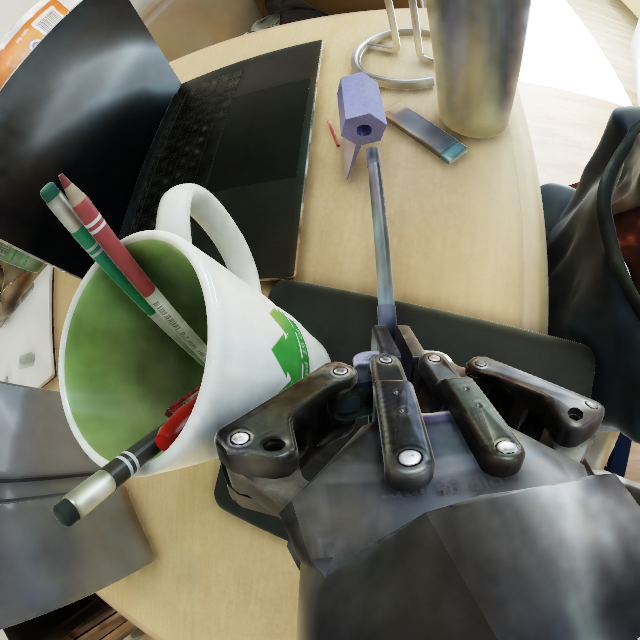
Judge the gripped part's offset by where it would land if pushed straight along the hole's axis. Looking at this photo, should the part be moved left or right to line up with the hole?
It should be moved left.

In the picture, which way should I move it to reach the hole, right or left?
left

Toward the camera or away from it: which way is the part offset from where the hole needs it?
Toward

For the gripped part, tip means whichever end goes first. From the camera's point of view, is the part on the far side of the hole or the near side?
The near side

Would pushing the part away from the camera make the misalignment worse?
No
